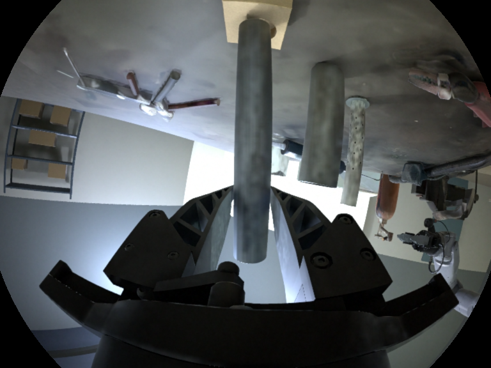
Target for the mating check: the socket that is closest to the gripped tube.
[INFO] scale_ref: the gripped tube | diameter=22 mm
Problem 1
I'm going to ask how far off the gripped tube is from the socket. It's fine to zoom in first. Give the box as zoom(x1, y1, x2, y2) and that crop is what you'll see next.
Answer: zoom(160, 0, 310, 150)
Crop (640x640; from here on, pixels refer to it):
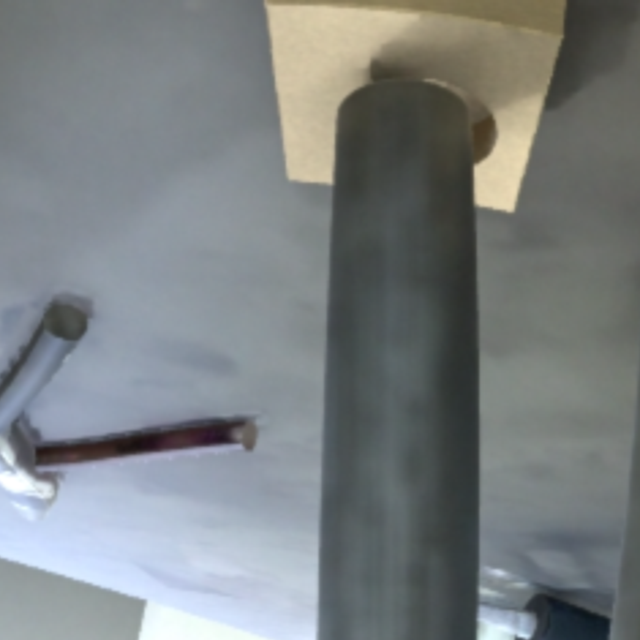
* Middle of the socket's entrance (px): (426, 128)
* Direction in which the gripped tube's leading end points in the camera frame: [0.02, -0.99, -0.14]
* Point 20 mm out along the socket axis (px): (409, 202)
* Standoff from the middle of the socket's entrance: 6.1 mm
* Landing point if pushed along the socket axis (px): (409, 98)
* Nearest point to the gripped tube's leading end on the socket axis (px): (421, 149)
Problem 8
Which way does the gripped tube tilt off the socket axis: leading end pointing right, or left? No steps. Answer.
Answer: Left
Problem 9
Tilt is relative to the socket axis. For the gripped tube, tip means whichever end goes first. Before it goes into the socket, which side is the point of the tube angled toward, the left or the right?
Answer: It's angled toward the left.
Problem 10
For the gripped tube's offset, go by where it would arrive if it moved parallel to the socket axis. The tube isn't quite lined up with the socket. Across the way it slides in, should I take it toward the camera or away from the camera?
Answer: away
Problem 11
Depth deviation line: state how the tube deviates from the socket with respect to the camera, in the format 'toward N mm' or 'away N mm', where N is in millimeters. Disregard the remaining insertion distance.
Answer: toward 6.7 mm
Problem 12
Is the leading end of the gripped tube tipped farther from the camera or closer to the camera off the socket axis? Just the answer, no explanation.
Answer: Closer
